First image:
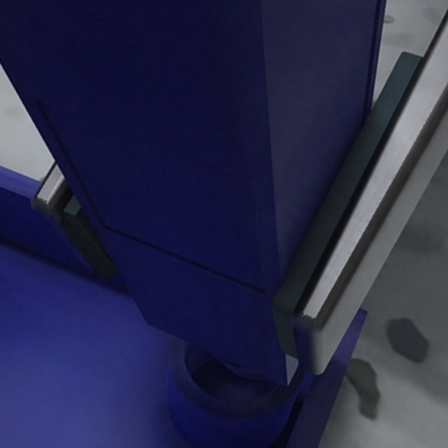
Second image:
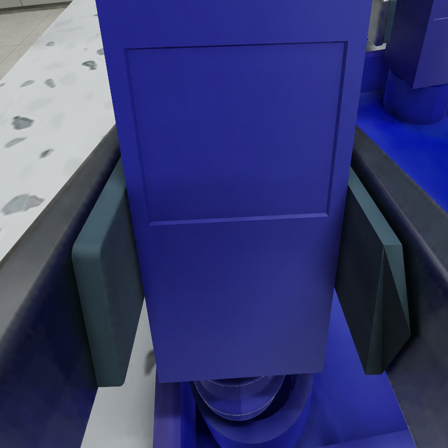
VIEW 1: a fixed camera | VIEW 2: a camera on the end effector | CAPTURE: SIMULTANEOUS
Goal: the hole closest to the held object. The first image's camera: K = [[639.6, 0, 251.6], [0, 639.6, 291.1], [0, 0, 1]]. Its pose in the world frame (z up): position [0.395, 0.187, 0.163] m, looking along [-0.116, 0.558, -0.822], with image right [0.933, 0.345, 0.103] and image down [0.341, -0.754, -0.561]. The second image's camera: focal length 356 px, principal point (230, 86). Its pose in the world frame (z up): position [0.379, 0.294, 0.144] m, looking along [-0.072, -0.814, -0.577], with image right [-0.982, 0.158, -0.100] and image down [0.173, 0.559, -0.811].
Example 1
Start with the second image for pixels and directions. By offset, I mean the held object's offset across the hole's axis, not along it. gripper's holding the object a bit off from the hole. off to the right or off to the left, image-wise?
to the left

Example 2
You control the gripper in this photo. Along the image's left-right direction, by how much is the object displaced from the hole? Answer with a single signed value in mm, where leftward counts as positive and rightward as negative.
+3.7 mm

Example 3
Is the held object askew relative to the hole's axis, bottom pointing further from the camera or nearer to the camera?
nearer

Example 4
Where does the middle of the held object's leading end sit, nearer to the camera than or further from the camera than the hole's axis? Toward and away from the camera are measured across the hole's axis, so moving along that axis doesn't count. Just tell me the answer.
nearer

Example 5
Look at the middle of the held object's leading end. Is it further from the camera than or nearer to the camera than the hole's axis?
nearer

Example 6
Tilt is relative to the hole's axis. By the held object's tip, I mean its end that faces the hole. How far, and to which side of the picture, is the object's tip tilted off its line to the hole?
7° to the left

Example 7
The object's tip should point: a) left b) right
b
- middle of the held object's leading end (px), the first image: (258, 337)
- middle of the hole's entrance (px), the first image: (237, 353)
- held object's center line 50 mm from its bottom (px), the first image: (239, 222)
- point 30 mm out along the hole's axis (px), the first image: (250, 279)
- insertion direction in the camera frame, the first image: [-0.10, 0.56, 0.82]
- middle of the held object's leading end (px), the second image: (237, 370)
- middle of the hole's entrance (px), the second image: (249, 357)
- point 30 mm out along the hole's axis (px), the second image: (240, 305)
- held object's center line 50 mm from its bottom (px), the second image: (234, 213)
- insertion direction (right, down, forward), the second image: [0.10, 0.81, 0.58]
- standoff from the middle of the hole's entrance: 4.2 mm
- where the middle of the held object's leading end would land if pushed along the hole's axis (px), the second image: (239, 376)
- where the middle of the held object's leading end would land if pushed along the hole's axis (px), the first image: (256, 346)

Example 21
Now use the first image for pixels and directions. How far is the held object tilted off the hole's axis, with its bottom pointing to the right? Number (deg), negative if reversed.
+8

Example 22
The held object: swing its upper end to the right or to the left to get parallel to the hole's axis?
right

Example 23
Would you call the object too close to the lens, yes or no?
No

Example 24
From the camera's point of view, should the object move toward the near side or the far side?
Toward the near side.
